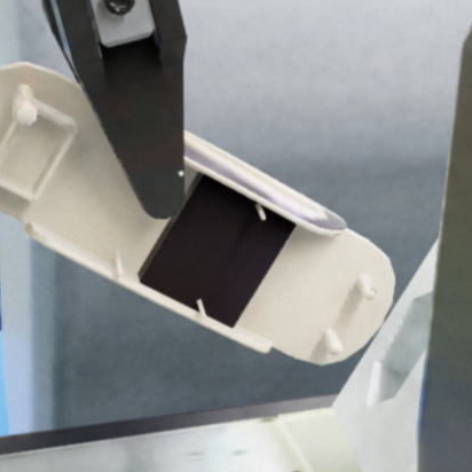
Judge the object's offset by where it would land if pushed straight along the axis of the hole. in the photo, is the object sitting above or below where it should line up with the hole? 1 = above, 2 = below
1
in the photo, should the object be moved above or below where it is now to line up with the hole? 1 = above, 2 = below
2
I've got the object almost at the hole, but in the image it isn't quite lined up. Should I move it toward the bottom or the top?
bottom
